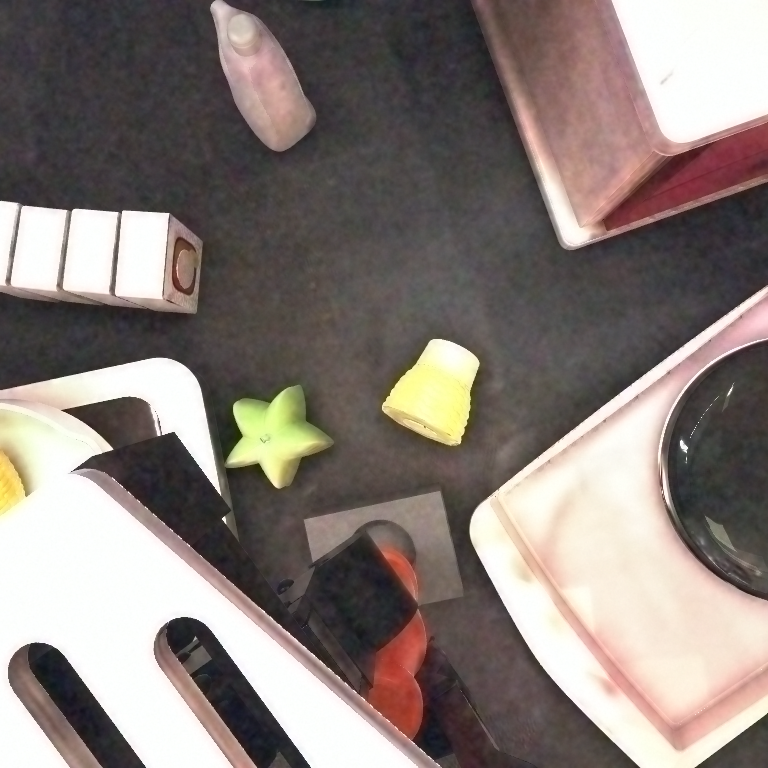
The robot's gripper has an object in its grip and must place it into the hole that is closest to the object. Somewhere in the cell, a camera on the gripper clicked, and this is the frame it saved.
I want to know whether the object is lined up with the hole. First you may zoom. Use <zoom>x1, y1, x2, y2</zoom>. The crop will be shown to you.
<zoom>180, 428, 520, 768</zoom>
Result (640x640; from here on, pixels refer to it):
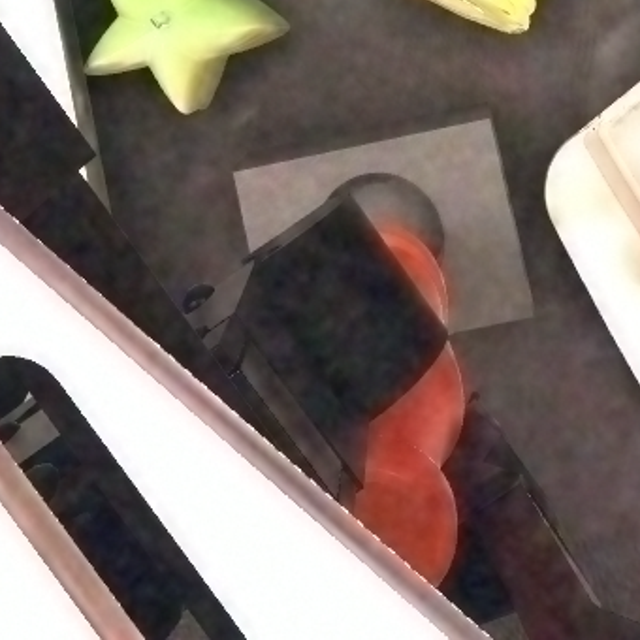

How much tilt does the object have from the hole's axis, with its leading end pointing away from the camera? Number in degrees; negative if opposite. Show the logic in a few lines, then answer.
Leading end at [372, 293]
50 mm back along its center line: [371, 432]
If it were straight, that would be at [350, 408]
The difference has a component of 19.4 px farther from the camera
At about 6.76 px/mm, that's 19.4 / 6.76 = 2.9 mm
Its tail end leans asin(2.9 / 50) = 3° that way, so its leading end points closer to the camera
Final answer: -3

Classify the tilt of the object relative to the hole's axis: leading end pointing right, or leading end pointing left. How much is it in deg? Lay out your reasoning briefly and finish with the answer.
Leading end at [372, 293]
50 mm back along its center line: [371, 432]
If it were straight, that would be at [350, 408]
The difference has a component of 25.1 px right
At about 6.71 px/mm, that's 25.1 / 6.71 = 3.7 mm
Its tail end leans asin(3.7 / 50) = 4° that way, so its leading end points left
Final answer: 4 degrees left

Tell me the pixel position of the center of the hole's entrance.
[379, 240]

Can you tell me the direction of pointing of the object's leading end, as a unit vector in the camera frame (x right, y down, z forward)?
[-0.01, -0.04, 1.00]

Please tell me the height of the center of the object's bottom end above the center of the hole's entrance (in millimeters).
35.0

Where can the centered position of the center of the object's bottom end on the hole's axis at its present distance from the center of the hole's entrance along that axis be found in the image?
[369, 291]

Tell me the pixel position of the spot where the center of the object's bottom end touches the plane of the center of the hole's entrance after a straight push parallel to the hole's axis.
[381, 242]

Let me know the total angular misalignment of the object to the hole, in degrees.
5
